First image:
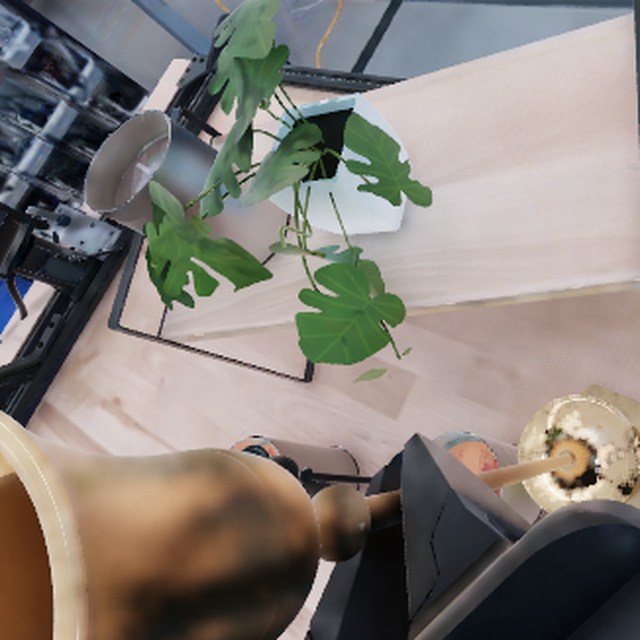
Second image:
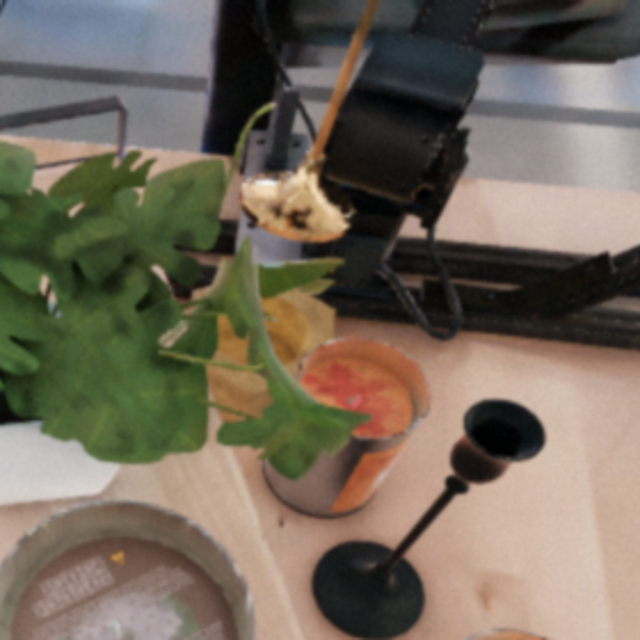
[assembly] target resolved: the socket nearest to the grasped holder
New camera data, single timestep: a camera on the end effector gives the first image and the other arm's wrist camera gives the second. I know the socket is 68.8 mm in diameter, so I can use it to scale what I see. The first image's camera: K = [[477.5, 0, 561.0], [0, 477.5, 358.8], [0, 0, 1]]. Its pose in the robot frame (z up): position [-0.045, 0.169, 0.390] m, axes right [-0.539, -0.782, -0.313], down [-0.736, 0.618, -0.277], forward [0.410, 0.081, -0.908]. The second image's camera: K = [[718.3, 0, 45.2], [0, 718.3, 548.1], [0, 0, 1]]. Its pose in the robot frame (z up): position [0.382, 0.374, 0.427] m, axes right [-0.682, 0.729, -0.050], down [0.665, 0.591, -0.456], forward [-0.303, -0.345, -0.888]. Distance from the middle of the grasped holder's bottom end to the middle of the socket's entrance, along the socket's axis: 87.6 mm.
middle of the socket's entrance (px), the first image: (600, 459)
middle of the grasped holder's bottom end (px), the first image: (578, 456)
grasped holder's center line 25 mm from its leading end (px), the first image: (569, 459)
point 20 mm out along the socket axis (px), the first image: (593, 457)
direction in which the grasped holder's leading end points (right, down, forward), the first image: [0.22, 0.15, 0.96]
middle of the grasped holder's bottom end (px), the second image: (295, 208)
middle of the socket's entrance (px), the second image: (259, 329)
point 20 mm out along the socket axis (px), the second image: (265, 307)
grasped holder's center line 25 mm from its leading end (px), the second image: (311, 166)
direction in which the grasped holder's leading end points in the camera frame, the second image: [-0.07, 0.56, 0.83]
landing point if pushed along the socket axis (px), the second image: (263, 318)
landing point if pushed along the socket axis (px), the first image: (612, 468)
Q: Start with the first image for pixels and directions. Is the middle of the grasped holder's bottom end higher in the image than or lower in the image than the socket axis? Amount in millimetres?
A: 6.2 mm lower
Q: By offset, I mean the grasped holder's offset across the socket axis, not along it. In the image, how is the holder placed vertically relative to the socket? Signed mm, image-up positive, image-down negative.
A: -6.2 mm
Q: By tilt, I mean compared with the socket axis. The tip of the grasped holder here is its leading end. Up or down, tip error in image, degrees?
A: Up 8°
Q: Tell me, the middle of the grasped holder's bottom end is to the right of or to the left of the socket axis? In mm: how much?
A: 8.8 mm right
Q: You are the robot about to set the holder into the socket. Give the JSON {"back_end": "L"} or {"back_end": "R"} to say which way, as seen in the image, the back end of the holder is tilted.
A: {"back_end": "R"}
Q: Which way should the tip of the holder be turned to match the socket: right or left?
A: Right
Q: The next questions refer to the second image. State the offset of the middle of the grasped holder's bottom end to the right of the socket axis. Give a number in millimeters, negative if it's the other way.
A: 0.6
